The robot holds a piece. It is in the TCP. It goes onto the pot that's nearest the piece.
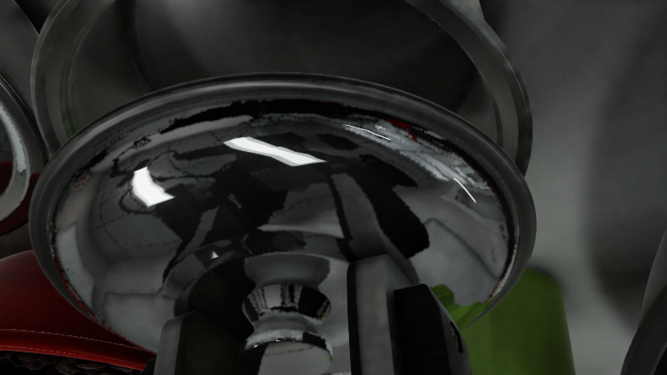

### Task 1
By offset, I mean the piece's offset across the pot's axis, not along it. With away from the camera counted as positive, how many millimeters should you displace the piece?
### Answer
-6 mm
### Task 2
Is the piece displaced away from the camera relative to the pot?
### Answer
Yes
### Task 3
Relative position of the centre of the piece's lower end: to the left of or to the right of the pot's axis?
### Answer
right
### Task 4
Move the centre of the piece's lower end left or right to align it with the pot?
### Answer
left
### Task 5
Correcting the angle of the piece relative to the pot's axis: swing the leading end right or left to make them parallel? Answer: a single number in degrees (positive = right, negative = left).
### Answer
6
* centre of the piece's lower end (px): [287, 255]
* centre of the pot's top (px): [280, 154]
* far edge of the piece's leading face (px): [266, 363]
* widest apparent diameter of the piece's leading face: 502 px
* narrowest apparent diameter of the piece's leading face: 294 px
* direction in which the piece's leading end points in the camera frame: [-0.02, -0.77, 0.64]
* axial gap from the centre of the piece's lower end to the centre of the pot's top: 20 mm
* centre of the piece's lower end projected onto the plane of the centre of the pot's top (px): [300, 177]
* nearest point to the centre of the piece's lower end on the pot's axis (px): [265, 233]
